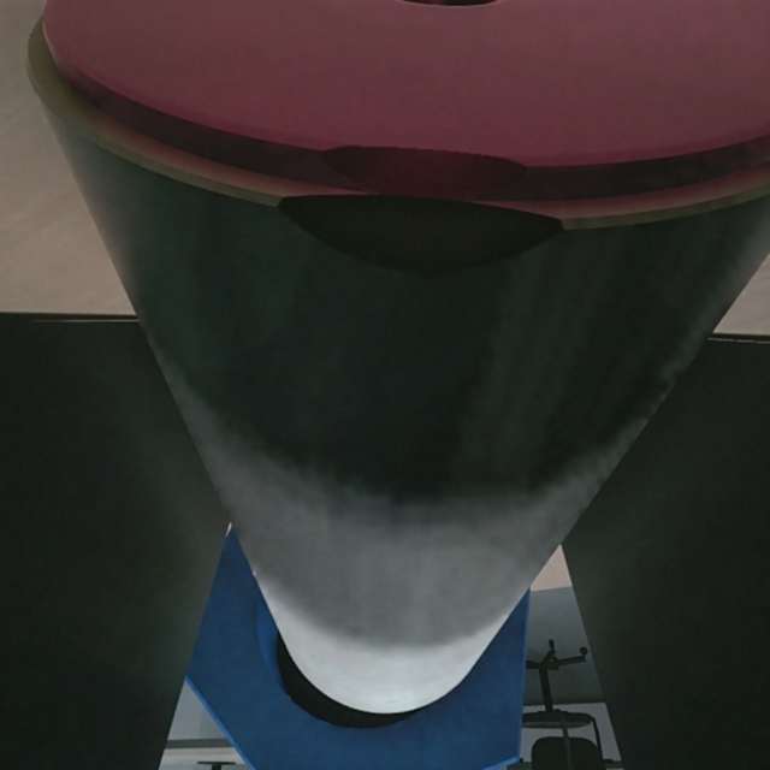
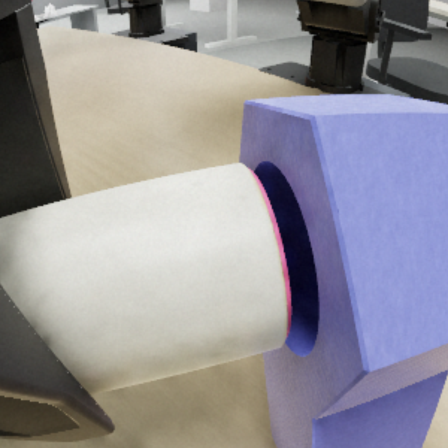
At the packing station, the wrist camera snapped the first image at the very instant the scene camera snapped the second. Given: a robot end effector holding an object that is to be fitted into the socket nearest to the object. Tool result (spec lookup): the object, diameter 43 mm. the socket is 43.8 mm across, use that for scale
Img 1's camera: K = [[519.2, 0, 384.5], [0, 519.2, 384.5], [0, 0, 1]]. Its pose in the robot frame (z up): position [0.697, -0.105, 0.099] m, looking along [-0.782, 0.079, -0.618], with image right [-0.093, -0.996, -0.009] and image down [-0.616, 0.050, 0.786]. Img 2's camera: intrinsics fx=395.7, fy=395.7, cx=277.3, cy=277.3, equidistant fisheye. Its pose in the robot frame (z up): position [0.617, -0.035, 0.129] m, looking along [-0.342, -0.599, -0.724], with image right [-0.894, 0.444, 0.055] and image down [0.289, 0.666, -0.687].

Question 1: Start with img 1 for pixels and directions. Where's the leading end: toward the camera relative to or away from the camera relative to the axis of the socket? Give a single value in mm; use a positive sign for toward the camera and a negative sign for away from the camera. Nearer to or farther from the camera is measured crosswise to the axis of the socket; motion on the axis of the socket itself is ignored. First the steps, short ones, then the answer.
Img 1: leading end at [384, 590], socket at [364, 601]
Img 2: leading end at [260, 255], socket at [277, 260]
Let g be the gap along the axis, d the offset away from img 1's camera, and s the offset to the right in img 1
s ≈ 4.1 mm
In img 1 it looks 1.9 mm out along the axis: 0.27 g + 0.96 d - 0.06 s = 1.9
In img 2 it looks 3.6 mm out along the axis: 0.96 g + 0.2 d + 0.19 s = 3.6
Solving: g = 2.6 mm, d = 1.5 mm
So: -1.5

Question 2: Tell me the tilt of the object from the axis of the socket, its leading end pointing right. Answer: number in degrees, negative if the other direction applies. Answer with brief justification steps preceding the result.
Leading end at [384, 590]
50 mm back along its center line: [396, 462]
If it were straight, that would be at [394, 471]
The difference has a component of 1.9 px right
At about 7.71 px/mm, that's 1.9 / 7.71 = 0.2 mm
Its back end leans asin(0.2 / 50) = 0° that way
So: 0

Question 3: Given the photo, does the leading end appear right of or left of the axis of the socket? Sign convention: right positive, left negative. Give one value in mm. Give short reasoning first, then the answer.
Leading end at [384, 590], socket at [364, 601]
Gap along the axis ≈ 2.6 mm
Pushed straight in, it lands at [384, 594]
Its miss has a component of 19.6 px right
Scale that way ≈ 4.82 px/mm
Offset = 19.6 / 4.82 = 4.1 mm
So: 4.1

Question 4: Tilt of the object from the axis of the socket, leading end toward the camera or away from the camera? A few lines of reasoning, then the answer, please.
If it were straight, the object would be seen about 17° from end-on
It's seen about 18° from end-on
Its back end leans 18 - 17 = 1° away from the camera, so its leading end points toward the camera
So: toward
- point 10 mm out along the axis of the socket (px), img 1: [364, 586]
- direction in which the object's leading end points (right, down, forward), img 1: [-0.03, 0.64, 0.77]
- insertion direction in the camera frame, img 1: [-0.03, 0.62, 0.79]
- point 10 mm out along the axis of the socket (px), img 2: [233, 269]
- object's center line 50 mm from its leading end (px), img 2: [49, 304]
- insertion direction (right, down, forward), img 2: [0.94, -0.21, 0.27]
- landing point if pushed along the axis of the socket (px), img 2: [271, 253]

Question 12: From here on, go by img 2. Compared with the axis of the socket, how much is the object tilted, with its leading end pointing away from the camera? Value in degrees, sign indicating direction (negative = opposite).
-1

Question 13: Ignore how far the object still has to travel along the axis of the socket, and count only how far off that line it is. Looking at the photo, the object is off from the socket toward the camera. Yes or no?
No
